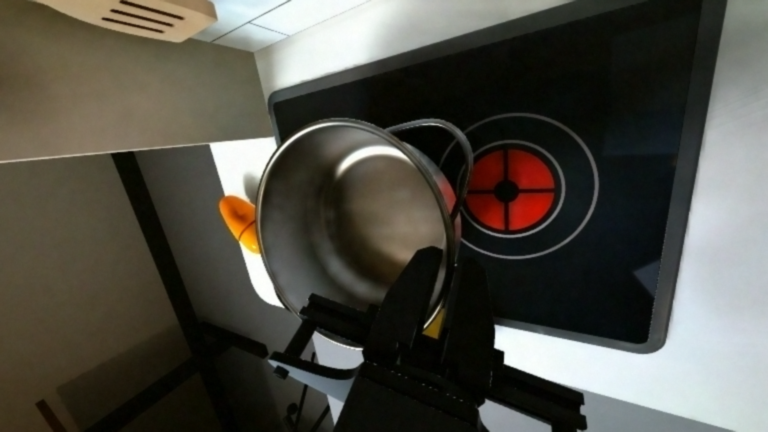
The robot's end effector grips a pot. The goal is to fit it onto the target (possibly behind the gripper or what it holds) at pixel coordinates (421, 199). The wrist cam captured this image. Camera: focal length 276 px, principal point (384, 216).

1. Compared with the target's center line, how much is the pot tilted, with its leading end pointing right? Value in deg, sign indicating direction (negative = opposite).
-2
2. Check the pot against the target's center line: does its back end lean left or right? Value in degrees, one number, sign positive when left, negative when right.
-2
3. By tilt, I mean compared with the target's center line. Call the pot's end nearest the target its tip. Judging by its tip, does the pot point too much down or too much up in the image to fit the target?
down
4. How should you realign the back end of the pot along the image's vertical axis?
Tilt it down
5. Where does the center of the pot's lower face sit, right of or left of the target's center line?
Left
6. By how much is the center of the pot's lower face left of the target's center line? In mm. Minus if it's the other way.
16.8
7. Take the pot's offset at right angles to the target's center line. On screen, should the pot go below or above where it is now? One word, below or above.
above
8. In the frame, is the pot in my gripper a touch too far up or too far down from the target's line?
down
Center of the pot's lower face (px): (382, 221)
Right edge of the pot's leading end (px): (453, 235)
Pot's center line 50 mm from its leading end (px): (338, 240)
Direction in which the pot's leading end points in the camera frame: [0.45, -0.18, 0.88]
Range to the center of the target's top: 20.2 cm
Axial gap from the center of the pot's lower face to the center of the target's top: 28.3 mm
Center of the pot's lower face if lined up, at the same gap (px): (405, 211)
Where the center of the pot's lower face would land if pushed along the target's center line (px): (400, 209)
